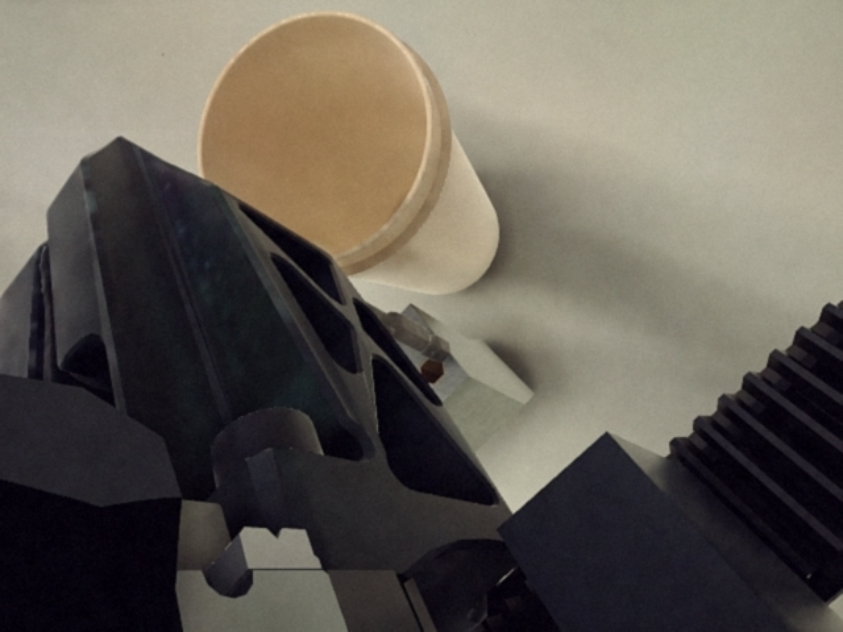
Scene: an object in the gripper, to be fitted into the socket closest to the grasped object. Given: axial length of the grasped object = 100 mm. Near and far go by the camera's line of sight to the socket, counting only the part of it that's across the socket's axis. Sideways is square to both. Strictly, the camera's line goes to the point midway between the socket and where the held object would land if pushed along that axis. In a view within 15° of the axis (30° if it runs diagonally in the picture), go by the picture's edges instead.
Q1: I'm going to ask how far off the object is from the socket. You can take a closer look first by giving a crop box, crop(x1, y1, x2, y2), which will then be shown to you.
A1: crop(350, 290, 490, 430)
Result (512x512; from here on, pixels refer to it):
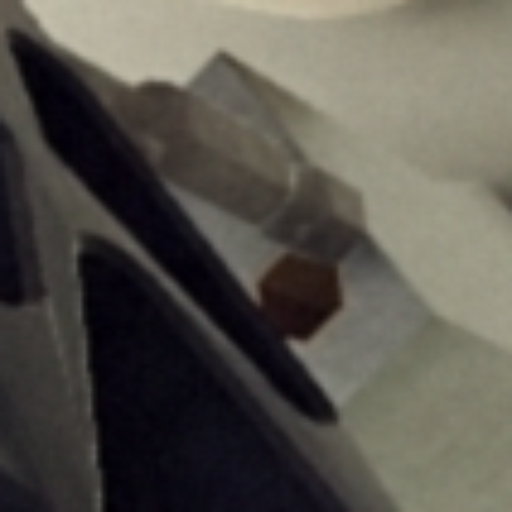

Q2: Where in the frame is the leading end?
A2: (335, 226)

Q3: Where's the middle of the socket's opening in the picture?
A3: (299, 293)

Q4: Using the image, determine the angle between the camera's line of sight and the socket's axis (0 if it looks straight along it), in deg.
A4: 34°

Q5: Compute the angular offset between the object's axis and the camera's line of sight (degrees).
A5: 35°

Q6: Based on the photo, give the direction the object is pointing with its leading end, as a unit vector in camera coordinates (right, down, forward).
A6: [0.53, 0.32, 0.79]

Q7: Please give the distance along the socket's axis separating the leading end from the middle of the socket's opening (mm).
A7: 0.5 mm

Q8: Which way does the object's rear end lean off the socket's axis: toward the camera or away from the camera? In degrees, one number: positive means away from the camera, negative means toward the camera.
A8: 0
